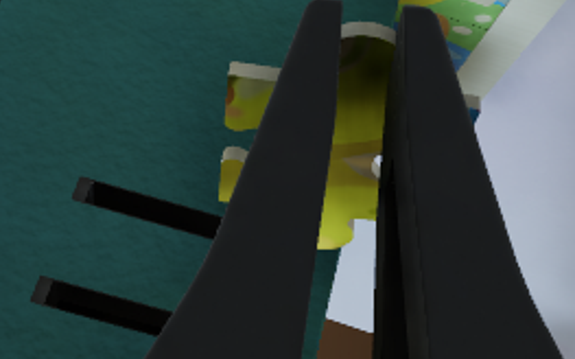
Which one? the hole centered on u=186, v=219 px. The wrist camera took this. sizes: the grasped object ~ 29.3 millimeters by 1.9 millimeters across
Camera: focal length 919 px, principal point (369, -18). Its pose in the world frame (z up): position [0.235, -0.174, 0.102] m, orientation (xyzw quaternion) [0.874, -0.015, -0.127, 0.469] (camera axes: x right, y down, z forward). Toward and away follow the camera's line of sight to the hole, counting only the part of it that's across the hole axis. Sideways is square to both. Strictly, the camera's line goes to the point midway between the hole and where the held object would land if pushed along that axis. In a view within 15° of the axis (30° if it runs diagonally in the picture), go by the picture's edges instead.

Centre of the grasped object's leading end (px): (316, 242)
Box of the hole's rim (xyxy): [84, 180, 285, 257]
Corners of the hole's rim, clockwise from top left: (92, 180), (285, 236), (280, 257), (84, 201)
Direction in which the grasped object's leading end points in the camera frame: [-0.16, 0.66, 0.73]
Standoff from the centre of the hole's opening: 9 mm
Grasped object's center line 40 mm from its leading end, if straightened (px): (384, 152)
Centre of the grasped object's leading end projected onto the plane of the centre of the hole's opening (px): (306, 256)
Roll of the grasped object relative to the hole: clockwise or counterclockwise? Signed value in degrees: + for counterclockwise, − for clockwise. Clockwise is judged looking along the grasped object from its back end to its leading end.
7
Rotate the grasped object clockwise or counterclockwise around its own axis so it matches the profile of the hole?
Clockwise
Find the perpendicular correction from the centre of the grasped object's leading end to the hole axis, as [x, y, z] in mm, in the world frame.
[-17.8, 7.3, -0.4]
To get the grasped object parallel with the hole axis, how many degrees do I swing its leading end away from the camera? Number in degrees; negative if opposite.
10
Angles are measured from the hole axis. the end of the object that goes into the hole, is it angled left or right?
right
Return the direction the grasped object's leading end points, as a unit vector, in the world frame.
[-0.26, -0.95, 0.19]
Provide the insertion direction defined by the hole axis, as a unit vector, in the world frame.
[-0.38, -0.93, 0.00]
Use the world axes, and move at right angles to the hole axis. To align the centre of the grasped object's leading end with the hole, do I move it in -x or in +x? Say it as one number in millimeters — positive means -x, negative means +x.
18
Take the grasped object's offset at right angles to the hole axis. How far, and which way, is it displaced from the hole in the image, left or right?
19 mm right
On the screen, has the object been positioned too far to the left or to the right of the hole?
It has been positioned too far to the right.
